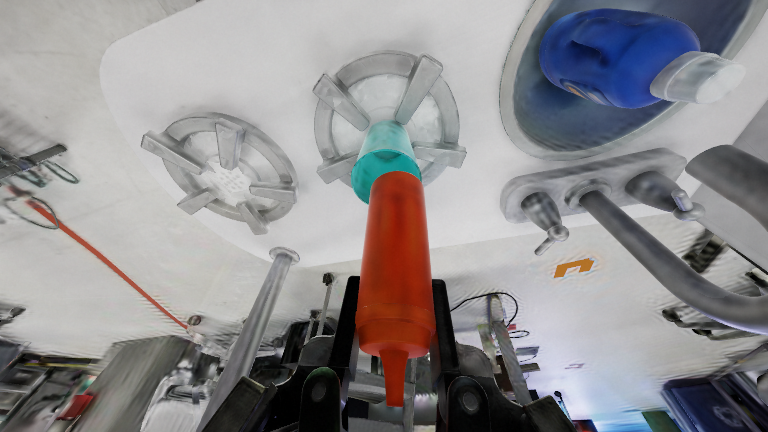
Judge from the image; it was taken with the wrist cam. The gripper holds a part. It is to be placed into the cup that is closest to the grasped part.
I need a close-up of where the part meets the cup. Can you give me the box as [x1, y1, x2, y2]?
[120, 42, 510, 432]
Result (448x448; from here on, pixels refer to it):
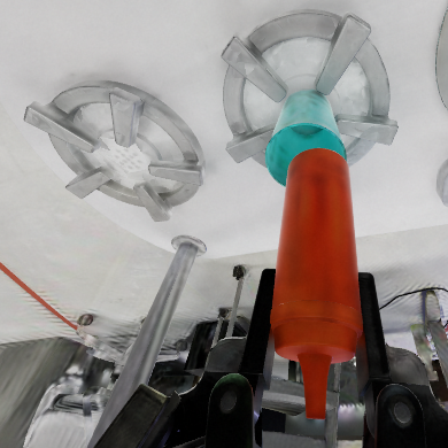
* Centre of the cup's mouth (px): (305, 161)
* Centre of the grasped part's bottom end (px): (318, 172)
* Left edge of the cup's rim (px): (266, 161)
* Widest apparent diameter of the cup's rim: 77 px
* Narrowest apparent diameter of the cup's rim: 65 px
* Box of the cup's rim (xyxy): [267, 125, 344, 190]
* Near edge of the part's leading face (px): (319, 146)
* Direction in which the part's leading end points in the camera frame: [0.05, -0.72, 0.69]
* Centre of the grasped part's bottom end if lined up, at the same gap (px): (305, 168)
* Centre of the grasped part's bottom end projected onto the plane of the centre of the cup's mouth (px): (318, 165)
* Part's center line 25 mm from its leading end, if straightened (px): (319, 201)

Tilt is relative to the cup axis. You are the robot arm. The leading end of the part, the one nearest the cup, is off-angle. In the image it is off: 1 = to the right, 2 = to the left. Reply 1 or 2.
1

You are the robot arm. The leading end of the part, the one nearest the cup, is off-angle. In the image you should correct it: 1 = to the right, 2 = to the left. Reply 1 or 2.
2

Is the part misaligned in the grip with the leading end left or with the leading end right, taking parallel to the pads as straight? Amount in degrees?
0.5° left

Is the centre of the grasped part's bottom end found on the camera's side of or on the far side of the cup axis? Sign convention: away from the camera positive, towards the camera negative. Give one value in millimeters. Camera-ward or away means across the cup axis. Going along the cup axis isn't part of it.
3

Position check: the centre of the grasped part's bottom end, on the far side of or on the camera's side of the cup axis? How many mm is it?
3 mm to the far side

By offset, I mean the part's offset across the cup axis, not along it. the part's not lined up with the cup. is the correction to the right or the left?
to the left

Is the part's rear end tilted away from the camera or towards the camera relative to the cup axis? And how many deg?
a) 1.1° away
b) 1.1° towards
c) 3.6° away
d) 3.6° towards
c

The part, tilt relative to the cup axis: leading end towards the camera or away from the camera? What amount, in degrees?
3.6° towards
